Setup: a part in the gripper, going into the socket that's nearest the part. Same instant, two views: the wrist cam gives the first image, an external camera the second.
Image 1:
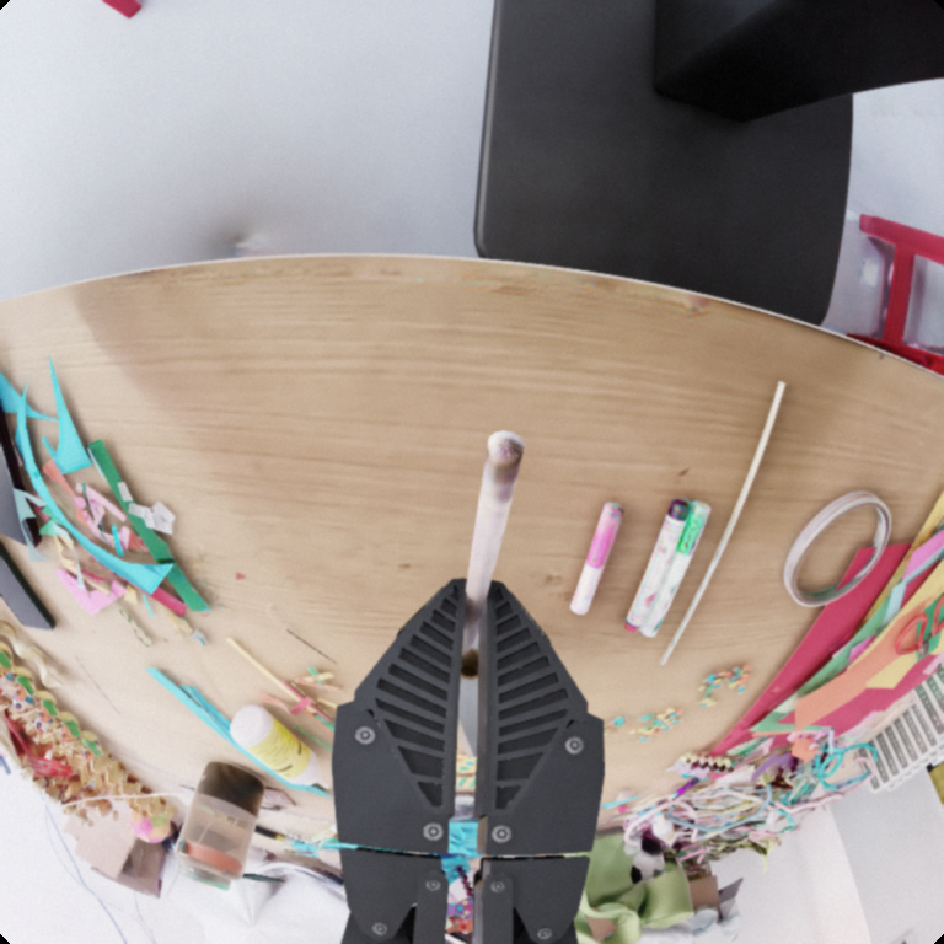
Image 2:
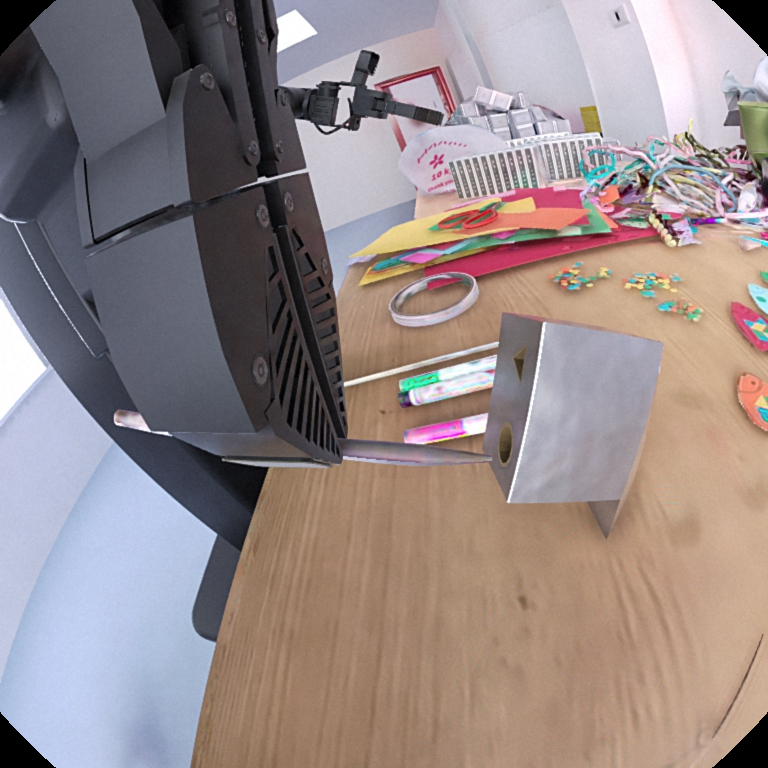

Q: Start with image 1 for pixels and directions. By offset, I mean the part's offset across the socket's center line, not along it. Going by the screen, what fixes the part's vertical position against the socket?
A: Bring it lower
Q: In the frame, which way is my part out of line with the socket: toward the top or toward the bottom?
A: top
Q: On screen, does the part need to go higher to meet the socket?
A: No
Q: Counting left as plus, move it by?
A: -3.0 mm
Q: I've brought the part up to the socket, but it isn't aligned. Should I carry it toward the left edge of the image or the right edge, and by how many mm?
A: The right edge, 3.0 mm
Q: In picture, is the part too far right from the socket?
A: No
